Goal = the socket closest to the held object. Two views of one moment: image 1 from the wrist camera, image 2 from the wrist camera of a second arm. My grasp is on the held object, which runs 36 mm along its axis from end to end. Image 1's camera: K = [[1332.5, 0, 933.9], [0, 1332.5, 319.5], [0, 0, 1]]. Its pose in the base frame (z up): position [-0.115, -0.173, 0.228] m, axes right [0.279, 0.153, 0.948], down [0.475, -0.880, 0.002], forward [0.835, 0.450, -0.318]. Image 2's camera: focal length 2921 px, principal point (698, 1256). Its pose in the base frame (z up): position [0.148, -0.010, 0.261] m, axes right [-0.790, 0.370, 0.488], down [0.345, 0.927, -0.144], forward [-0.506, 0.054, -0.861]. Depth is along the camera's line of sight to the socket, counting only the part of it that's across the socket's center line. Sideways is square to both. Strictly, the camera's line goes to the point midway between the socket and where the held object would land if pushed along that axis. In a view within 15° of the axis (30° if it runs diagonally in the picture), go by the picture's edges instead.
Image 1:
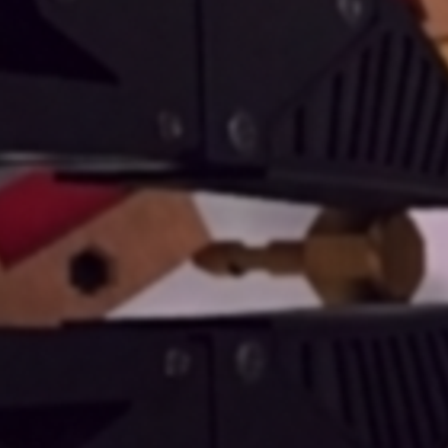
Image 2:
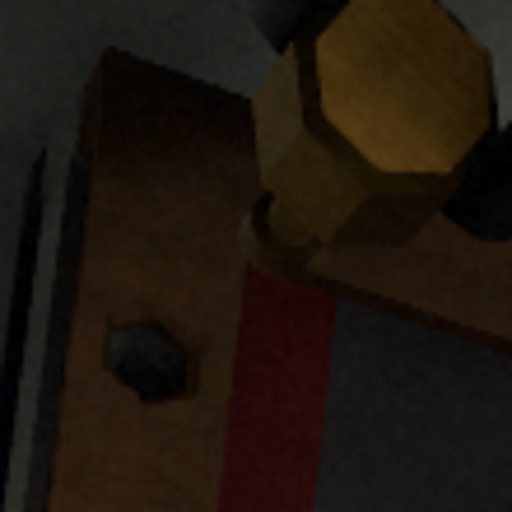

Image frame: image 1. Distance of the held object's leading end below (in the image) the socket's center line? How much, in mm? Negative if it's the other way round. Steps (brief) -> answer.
Leading end at (195, 259), socket at (93, 273)
Gap along the axis ≈ 22.3 mm
Pushed straight in, it lands at (91, 261)
Its miss has a component of 12.0 px up in the image
Scale that way ≈ 6.05 px/mm
Offset = 12.0 / 6.05 = 2.0 mm
So: -2.0
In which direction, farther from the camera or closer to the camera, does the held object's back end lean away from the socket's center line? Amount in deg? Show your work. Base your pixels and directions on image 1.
If it were straight, the held object would be seen about 42° from end-on
It's seen about 51° from end-on
Its back end leans 51 - 42 = 9° farther from the camera, so its leading end points closer to the camera
So: farther, 9°
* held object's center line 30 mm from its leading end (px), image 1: (365, 256)
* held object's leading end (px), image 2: (261, 257)
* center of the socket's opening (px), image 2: (152, 354)
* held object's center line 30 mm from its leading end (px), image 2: (375, 118)
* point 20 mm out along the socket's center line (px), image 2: (231, 255)
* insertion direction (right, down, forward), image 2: [-0.49, 0.14, 0.86]
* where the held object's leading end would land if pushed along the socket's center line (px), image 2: (171, 367)
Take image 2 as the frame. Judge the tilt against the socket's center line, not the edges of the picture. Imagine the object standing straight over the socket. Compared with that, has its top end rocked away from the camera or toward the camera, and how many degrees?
Toward the camera, 8 degrees.
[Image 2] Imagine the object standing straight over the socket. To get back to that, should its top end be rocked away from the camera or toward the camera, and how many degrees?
Away from the camera, 8 degrees.
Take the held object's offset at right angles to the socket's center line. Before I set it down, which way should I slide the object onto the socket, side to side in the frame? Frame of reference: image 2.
Left
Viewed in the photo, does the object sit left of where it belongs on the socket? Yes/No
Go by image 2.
No
